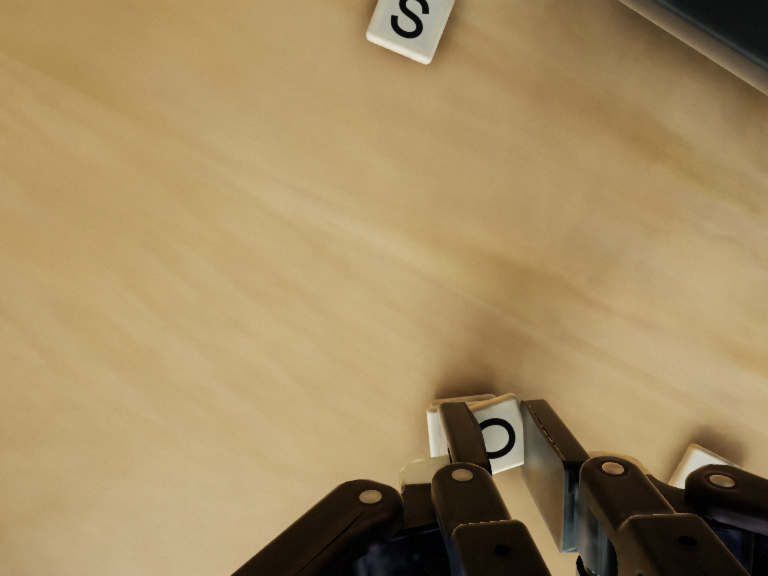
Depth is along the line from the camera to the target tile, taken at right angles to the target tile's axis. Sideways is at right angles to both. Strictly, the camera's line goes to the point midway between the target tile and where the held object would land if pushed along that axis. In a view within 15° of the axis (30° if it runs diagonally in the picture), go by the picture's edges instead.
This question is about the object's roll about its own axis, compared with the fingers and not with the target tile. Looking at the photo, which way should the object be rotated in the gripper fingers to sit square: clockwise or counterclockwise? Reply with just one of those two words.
clockwise
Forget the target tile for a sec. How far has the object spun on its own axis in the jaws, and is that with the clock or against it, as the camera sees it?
16 degrees against the clock
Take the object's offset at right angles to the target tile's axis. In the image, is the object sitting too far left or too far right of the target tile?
Right
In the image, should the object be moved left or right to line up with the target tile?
Left
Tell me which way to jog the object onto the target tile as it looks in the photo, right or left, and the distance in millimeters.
Left, 6.8 millimeters
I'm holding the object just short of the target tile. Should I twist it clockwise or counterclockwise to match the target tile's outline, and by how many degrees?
Clockwise, 13 degrees.
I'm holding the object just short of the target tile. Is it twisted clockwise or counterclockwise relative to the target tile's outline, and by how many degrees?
Counterclockwise, 13 degrees.
